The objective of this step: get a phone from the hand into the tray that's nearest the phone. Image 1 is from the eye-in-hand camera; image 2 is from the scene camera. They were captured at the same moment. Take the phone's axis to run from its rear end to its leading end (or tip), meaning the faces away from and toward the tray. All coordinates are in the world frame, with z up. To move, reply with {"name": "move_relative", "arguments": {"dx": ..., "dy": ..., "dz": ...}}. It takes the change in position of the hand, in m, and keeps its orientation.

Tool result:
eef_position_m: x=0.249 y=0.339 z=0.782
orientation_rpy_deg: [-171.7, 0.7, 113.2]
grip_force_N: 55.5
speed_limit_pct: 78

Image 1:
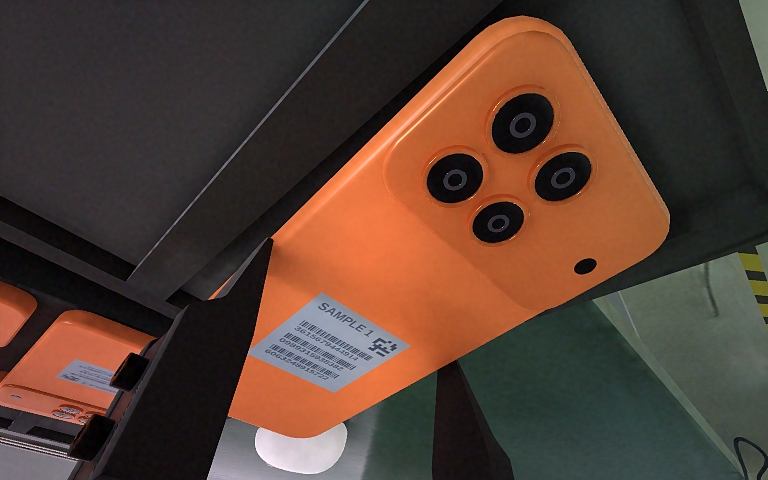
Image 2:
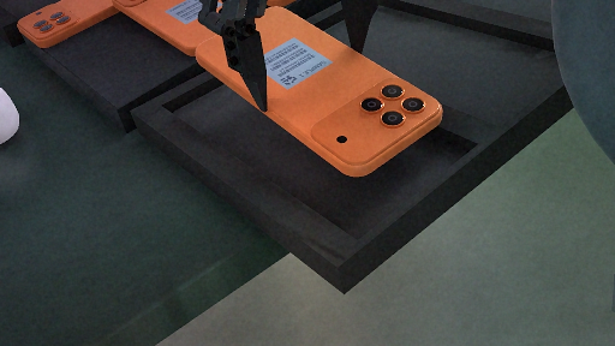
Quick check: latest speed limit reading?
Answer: 78%
